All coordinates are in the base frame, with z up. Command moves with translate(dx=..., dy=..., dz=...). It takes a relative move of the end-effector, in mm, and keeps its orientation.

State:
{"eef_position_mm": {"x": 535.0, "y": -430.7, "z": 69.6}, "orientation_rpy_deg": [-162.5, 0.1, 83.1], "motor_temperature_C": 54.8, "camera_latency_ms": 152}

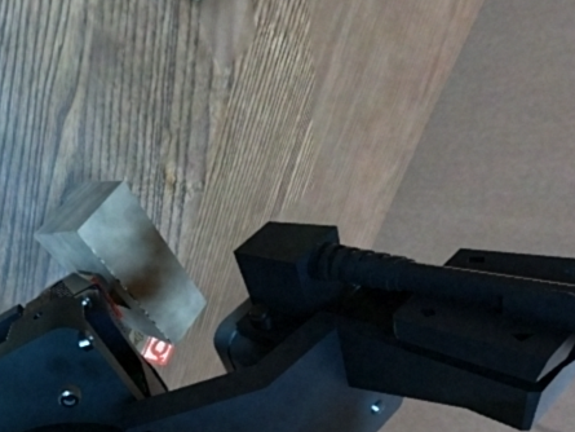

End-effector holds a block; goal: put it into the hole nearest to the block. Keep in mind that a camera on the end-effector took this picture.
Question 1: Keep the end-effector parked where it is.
translate(dx=0.0, dy=0.0, dz=0.0)

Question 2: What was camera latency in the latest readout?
152 ms
